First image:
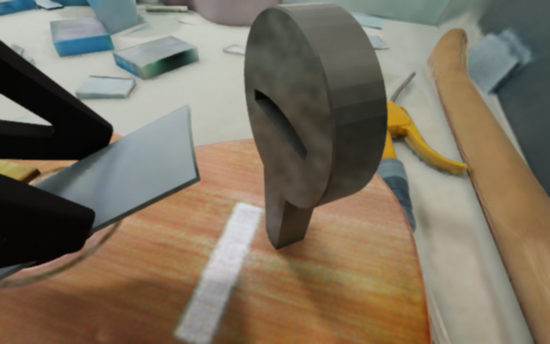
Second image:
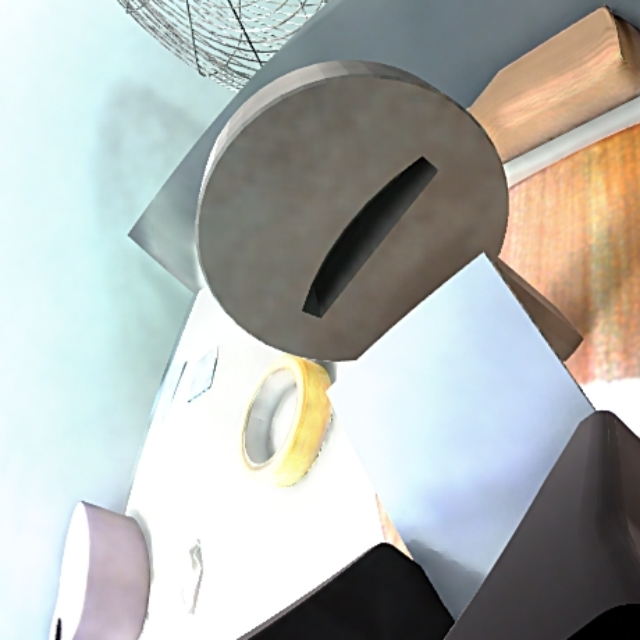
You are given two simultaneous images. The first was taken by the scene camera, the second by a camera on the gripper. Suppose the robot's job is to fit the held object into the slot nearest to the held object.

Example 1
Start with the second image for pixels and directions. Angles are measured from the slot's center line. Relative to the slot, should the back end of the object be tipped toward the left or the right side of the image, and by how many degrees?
Toward the left side, 5.8 degrees

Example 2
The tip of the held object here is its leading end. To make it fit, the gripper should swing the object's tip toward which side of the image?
Right

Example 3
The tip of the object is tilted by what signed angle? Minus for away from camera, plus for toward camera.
+26.4°

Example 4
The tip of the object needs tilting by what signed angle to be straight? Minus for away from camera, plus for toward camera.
-26.4°

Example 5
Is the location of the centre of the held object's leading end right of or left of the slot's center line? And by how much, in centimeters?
Left, 0.02 cm
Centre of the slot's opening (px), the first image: [277, 117]
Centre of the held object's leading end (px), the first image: [192, 135]
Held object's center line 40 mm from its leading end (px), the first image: [76, 195]
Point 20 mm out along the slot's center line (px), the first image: [215, 130]
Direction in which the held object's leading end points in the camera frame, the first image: [0.89, -0.44, -0.09]
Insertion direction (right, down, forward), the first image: [0.91, -0.26, 0.34]
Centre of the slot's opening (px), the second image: [360, 238]
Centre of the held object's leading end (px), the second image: [397, 329]
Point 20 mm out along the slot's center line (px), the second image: [386, 299]
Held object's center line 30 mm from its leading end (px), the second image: [507, 512]
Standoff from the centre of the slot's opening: 2.69 cm
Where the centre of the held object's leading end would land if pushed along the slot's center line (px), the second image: [360, 241]
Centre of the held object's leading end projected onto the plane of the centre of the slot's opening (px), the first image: [276, 117]
